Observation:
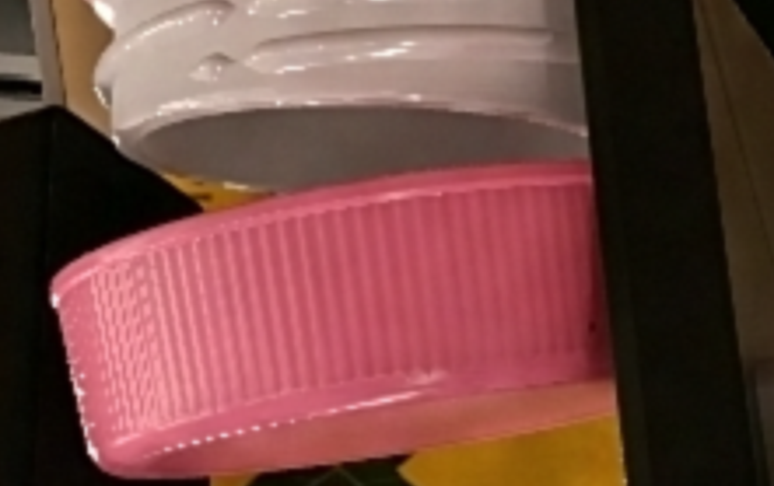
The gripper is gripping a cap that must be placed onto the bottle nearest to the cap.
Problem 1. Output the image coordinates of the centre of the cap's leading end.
[374, 244]
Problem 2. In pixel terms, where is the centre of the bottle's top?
[372, 157]
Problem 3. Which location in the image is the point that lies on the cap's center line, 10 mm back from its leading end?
[399, 400]
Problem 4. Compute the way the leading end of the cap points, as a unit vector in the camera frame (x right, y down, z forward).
[-0.14, -0.97, 0.22]
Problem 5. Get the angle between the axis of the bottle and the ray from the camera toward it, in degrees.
79 degrees
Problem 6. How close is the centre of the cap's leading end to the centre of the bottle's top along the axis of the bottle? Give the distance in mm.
6.5 mm
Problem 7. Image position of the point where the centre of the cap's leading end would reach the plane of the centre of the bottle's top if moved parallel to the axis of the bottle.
[377, 143]
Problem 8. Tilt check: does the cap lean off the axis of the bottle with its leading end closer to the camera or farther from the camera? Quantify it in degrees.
farther, 1 degree
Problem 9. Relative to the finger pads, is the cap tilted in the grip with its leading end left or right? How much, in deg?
0 degrees
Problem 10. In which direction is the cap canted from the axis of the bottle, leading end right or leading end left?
left
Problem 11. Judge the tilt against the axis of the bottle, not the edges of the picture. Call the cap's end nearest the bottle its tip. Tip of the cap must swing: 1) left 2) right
2
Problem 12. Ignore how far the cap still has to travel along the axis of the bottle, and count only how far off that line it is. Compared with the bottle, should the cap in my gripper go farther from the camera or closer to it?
It should go farther from the camera.
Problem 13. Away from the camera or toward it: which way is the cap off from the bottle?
toward
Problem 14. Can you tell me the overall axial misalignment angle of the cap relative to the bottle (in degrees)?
11 degrees
